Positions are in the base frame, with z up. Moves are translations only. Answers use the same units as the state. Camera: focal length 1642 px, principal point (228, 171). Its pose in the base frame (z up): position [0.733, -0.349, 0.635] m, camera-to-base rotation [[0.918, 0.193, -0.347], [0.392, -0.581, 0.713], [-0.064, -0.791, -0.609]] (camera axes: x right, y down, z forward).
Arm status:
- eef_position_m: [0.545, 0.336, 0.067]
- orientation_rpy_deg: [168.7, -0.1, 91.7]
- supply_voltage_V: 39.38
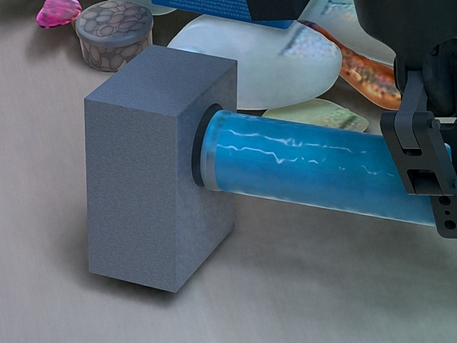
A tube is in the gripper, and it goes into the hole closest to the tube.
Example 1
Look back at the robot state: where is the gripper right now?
[0.545, 0.336, 0.067]
